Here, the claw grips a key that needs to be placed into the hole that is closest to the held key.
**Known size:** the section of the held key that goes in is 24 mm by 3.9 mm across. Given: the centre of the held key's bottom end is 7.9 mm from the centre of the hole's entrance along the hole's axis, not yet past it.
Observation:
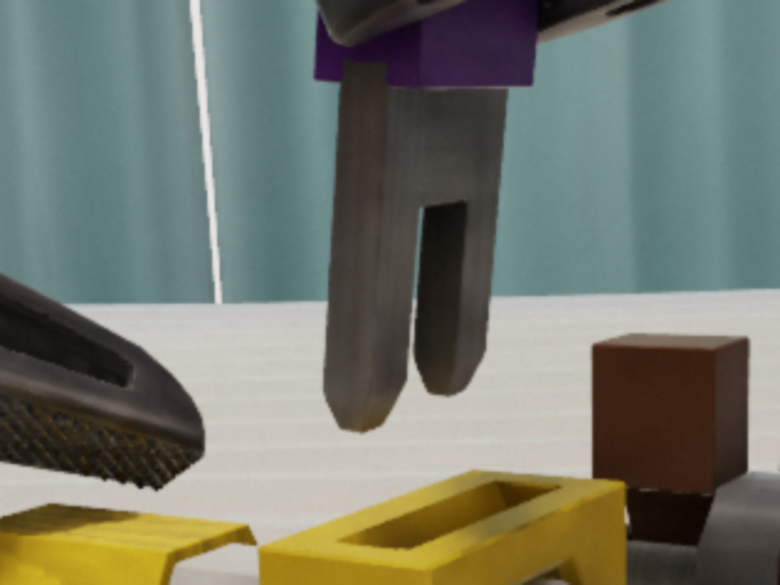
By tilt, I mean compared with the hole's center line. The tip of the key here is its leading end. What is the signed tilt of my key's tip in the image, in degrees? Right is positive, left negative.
-6°
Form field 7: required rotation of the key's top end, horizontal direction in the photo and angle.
Left, 6°
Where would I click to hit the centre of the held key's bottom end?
(406, 409)
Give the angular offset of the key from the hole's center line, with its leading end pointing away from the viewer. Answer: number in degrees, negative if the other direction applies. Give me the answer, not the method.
3
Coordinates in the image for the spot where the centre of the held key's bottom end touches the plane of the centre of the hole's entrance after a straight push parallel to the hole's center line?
(410, 507)
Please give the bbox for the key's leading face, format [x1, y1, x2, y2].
[330, 385, 474, 437]
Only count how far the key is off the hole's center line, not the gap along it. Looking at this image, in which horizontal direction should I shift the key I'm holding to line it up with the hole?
To the right.
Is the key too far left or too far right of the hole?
left
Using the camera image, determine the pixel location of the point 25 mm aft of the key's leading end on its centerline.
(430, 79)
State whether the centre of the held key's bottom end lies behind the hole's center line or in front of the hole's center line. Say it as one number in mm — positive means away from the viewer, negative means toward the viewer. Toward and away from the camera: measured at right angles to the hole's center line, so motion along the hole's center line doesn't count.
2.3
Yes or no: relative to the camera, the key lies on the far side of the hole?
Yes
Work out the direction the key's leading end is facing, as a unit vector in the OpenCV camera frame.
[-0.06, 0.95, 0.31]
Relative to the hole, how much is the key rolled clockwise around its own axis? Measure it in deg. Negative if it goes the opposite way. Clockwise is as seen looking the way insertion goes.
-9
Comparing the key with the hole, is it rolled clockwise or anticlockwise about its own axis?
anticlockwise
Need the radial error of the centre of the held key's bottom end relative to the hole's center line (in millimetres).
4.3 mm
